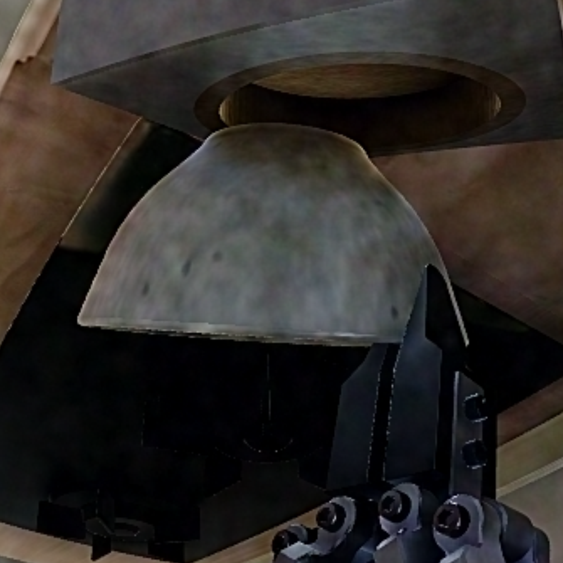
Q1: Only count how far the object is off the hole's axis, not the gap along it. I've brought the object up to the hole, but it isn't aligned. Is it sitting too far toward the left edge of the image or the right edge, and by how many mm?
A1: The left edge, 23 mm
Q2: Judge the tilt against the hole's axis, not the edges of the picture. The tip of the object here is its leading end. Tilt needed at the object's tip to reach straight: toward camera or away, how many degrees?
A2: Toward, 5°
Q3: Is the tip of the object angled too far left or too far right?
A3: Too far right
